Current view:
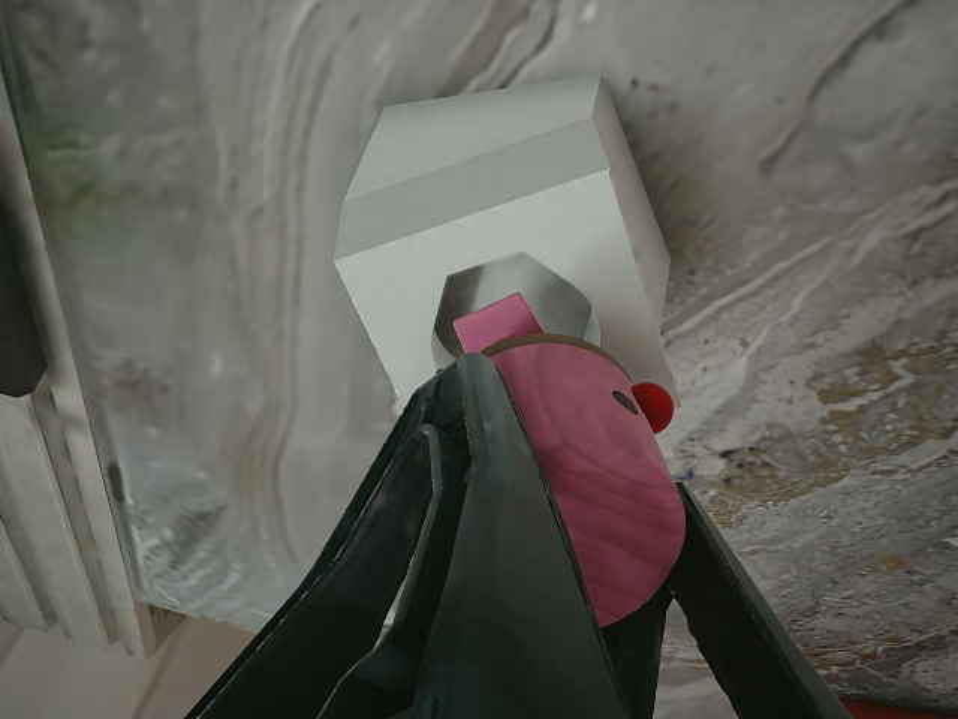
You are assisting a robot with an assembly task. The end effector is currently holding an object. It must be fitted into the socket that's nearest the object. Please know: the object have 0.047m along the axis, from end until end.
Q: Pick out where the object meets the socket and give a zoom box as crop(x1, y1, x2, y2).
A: crop(340, 140, 740, 540)
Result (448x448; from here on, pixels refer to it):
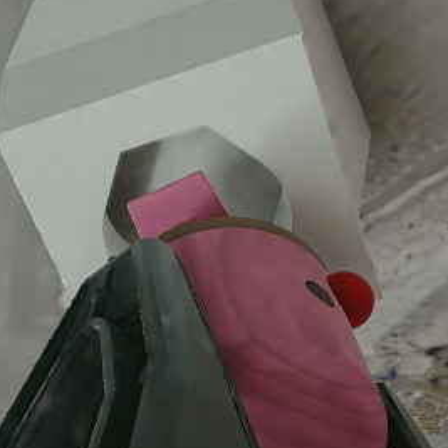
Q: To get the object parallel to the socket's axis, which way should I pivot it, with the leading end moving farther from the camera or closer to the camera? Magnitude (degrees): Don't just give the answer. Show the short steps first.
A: Leading end at (203, 256)
30 mm back along its center line: (234, 377)
If it were straight, that would be at (219, 382)
The difference has a component of 2.7 px closer to the camera
At about 5.89 px/mm, that's 2.7 / 5.89 = 0.5 mm
Its tail end leans asin(0.5 / 30) = 1° that way, so its leading end points farther from the camera
Final answer: closer, 1 degree
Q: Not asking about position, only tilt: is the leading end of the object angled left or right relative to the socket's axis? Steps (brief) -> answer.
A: Leading end at (203, 256)
30 mm back along its center line: (234, 377)
If it were straight, that would be at (219, 382)
The difference has a component of 15.9 px right
At about 7.64 px/mm, that's 15.9 / 7.64 = 2.1 mm
Its tail end leans asin(2.1 / 30) = 4° that way, so its leading end points left
Final answer: left
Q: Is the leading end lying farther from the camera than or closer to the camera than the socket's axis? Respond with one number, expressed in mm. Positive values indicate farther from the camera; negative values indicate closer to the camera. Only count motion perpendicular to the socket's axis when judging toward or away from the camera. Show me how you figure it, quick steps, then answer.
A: Leading end at (203, 256), socket at (197, 227)
Gap along the axis ≈ 3.7 mm
Pushed straight in, it lands at (201, 243)
Its miss has a component of 17.1 px farther from the camera
Scale that way ≈ 5.44 px/mm
Offset = 17.1 / 5.44 = 3.1 mm
Final answer: +3.1
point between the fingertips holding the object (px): (246, 348)
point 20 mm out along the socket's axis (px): (206, 302)
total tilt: 4 degrees
